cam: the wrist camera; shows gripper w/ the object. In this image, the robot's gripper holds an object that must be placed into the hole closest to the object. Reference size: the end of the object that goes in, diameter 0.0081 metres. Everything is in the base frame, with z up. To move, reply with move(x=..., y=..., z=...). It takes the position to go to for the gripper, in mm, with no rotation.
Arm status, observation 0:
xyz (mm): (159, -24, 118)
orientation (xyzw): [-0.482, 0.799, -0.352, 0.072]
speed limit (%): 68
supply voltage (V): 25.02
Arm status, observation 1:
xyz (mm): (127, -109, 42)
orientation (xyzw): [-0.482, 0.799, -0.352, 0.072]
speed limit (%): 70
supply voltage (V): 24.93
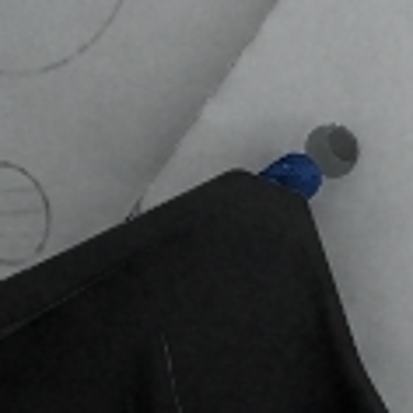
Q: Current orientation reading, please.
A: [-0.482, 0.799, -0.352, 0.072]
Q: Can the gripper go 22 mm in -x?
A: move(x=105, y=-109, z=42)
